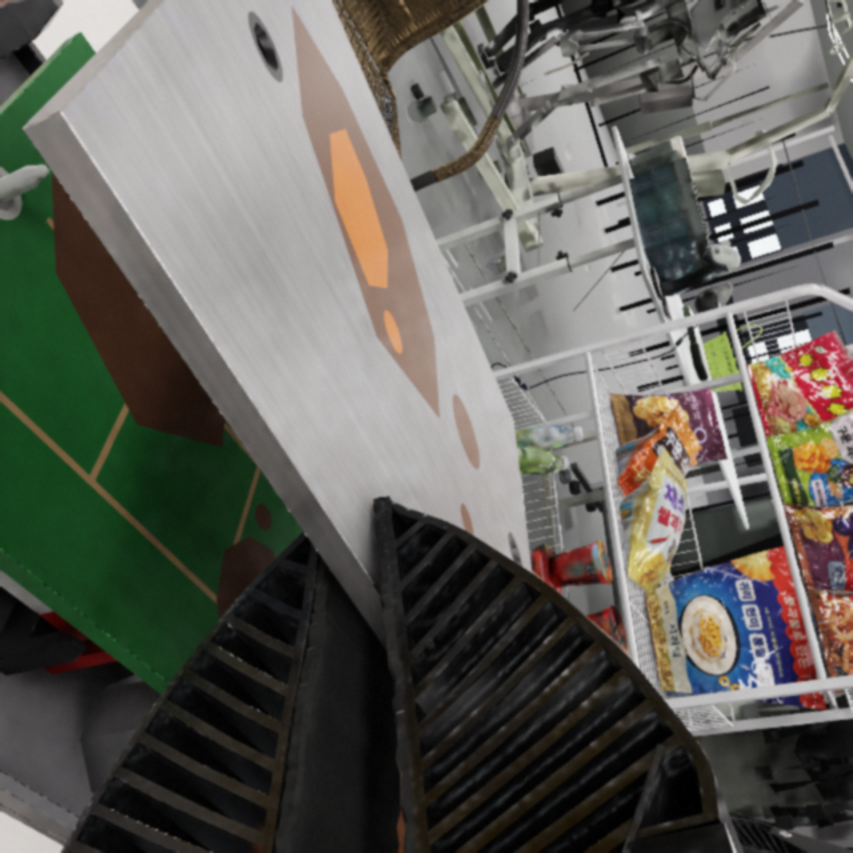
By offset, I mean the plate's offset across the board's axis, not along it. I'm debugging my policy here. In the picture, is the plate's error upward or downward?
Upward
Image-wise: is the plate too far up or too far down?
Too far up
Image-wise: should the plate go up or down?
Down
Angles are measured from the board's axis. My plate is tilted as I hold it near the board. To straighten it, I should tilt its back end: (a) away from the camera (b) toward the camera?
b
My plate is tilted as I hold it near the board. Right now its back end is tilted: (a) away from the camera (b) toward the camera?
a
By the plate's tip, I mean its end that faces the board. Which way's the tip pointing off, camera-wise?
Toward the camera.
